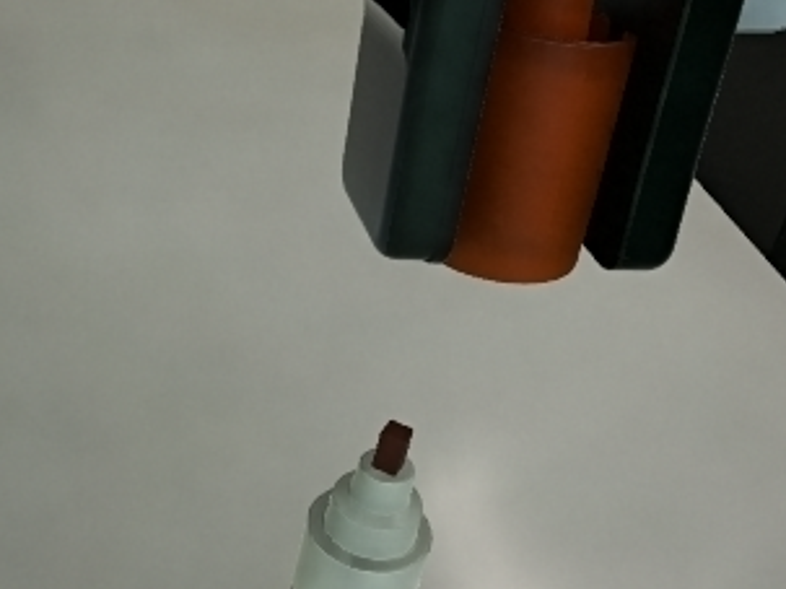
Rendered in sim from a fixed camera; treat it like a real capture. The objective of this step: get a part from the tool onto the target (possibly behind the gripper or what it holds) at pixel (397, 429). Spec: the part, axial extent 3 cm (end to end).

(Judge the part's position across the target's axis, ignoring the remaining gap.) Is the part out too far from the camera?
No
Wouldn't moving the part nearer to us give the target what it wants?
No
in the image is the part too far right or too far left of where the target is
too far right
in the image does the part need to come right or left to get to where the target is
left
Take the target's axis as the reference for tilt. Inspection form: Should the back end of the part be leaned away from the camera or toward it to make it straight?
The back end should be leaned 2° toward the camera.
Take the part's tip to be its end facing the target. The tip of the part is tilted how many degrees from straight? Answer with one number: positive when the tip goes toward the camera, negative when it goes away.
+2°
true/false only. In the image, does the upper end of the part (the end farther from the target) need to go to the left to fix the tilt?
false
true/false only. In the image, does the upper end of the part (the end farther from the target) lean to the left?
true
